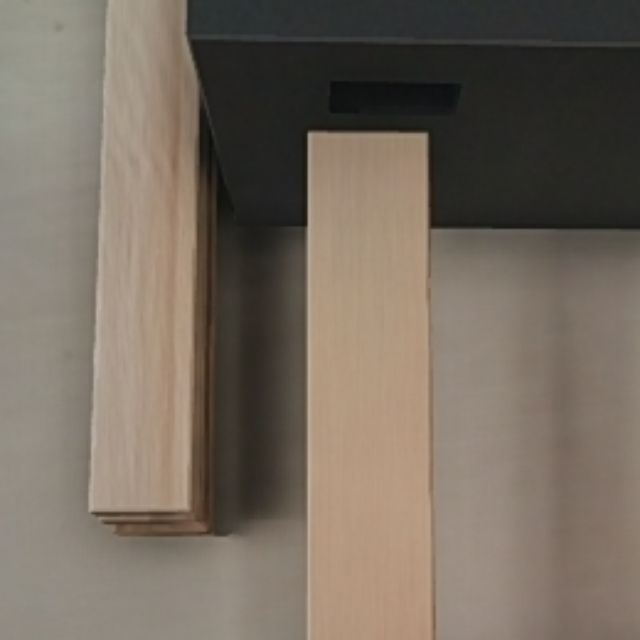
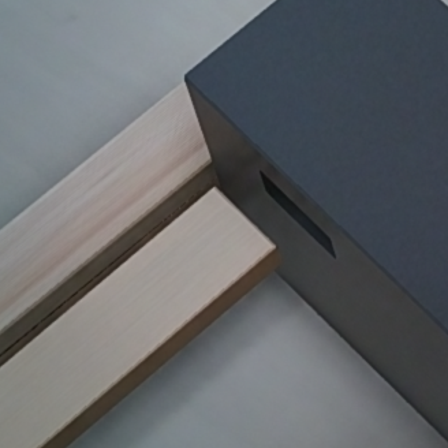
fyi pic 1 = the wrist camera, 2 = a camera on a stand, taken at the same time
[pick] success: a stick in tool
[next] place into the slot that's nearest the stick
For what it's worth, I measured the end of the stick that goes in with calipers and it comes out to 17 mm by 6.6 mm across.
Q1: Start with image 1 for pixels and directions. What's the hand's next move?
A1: Move the stick 3.8 mm right and 1.8 mm away from the camera. Then slide it straight in.
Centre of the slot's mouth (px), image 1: (393, 99)
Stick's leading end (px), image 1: (367, 141)
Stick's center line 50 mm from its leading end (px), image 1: (369, 487)
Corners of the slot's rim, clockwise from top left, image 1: (328, 81), (462, 83), (454, 116), (328, 114)
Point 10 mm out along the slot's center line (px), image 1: (394, 163)
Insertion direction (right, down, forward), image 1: [-0.01, -0.99, 0.13]
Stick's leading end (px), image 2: (249, 223)
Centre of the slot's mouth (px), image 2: (298, 215)
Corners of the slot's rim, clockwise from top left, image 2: (258, 168), (330, 238), (337, 261), (266, 192)
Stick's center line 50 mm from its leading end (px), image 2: (26, 412)
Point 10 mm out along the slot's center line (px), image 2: (254, 251)
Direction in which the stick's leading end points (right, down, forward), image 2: [0.74, -0.63, 0.22]
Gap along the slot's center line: 7.4 mm
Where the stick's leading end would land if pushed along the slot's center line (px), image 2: (282, 196)
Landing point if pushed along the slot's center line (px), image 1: (367, 92)
